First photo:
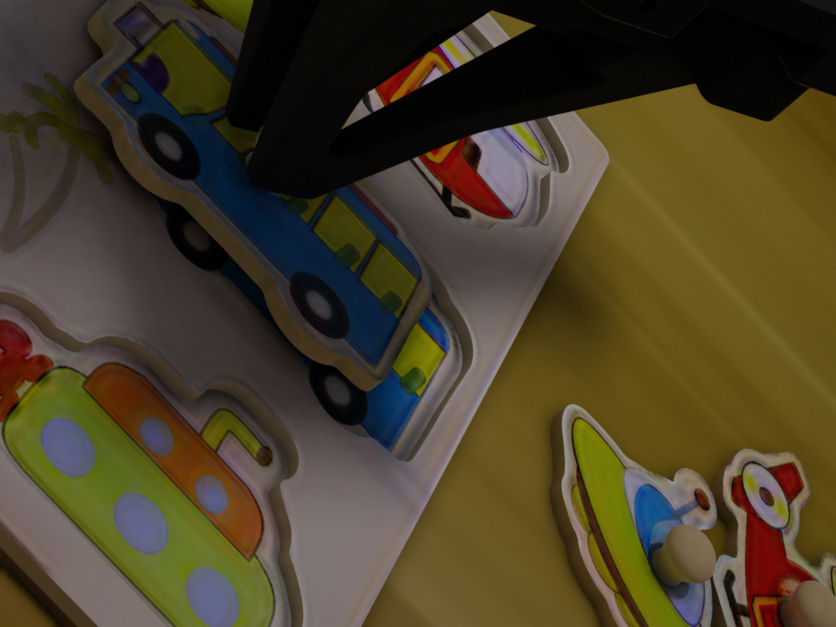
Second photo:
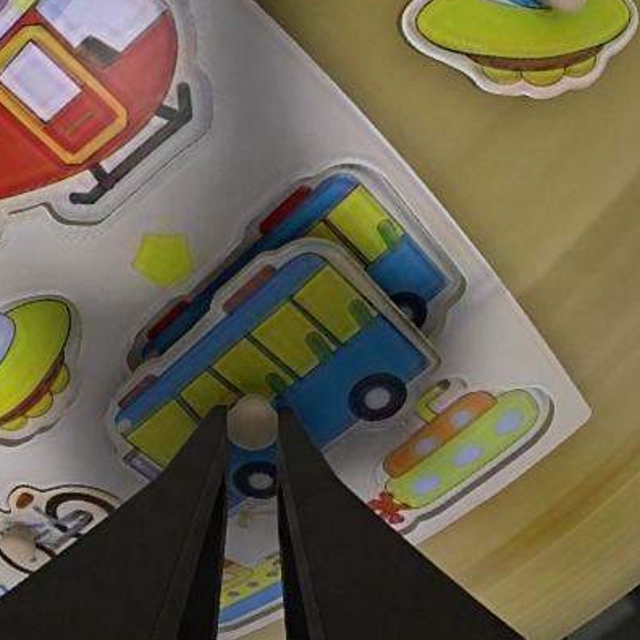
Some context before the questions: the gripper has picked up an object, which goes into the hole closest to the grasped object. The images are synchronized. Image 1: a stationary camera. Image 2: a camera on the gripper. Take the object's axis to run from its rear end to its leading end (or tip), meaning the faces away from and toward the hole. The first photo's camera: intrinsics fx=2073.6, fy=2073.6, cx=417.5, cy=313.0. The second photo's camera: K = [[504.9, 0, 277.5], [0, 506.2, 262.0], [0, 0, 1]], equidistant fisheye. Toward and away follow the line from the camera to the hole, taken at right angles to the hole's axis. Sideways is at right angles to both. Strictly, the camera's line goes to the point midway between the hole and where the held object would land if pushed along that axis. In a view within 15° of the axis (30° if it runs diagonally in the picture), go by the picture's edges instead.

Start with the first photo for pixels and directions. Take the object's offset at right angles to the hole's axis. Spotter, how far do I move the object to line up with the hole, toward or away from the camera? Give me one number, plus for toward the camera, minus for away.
-7 mm
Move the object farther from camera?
Yes
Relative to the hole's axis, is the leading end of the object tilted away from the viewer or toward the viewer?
Toward
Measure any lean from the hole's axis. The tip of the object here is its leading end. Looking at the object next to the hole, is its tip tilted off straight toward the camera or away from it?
Its tip is tilted off toward the camera.
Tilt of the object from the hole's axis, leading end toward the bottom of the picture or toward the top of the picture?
Down
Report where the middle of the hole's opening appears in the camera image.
(299, 244)
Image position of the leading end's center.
(246, 183)
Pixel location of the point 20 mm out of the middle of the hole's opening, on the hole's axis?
(372, 187)
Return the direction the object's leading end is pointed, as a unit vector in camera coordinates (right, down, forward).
[-0.69, 0.55, 0.47]
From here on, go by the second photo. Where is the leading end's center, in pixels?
(256, 404)
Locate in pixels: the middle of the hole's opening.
(286, 342)
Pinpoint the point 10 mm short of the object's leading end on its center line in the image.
(254, 430)
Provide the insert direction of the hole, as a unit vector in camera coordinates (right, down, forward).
[-0.10, -0.39, 0.91]
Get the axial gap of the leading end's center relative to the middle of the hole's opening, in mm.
4 mm
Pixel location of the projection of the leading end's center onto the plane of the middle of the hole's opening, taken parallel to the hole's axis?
(254, 393)
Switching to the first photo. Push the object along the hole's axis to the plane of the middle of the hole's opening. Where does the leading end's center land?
(231, 195)
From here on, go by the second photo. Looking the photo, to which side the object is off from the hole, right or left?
Left
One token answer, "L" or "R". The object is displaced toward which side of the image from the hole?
L
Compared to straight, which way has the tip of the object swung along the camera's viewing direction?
Away from the camera
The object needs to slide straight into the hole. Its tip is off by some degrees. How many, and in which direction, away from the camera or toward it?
5 degrees, away from the camera.
